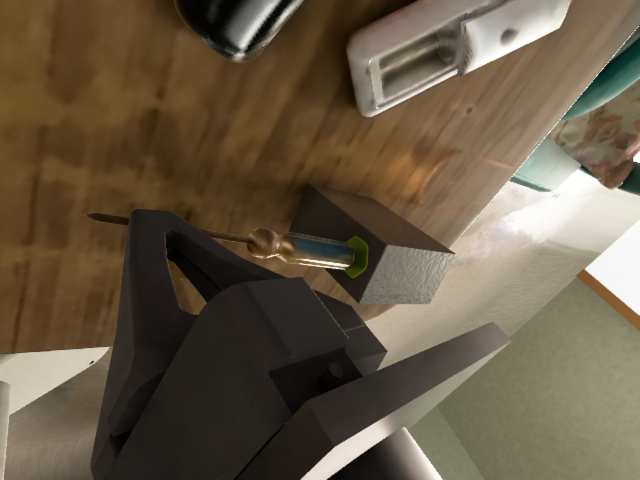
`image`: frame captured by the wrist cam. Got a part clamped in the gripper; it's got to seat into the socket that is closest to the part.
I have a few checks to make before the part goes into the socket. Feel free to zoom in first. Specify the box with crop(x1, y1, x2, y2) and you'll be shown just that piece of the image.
crop(250, 170, 400, 320)
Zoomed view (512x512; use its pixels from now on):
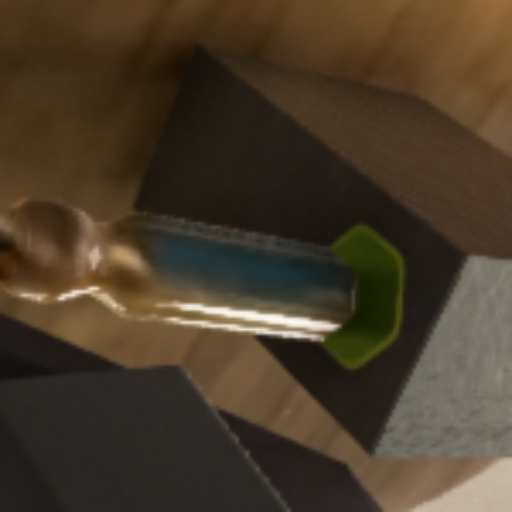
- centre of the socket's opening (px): x=355, y=296
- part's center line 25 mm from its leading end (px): x=206, y=275
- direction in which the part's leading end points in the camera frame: [0.75, 0.14, 0.64]
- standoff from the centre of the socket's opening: 2.2 mm
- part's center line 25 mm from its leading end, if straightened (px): x=201, y=281
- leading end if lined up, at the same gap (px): x=344, y=295
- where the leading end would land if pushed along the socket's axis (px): x=347, y=296

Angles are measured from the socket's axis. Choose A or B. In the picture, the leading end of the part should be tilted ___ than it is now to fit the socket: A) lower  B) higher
B

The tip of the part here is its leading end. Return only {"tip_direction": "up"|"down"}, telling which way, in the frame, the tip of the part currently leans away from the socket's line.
{"tip_direction": "down"}

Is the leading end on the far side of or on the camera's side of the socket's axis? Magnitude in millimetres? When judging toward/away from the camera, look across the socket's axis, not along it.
1.7 mm to the far side

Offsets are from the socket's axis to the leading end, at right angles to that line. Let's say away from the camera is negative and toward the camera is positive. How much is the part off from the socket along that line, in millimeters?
-1.7 mm

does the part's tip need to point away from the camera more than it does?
no
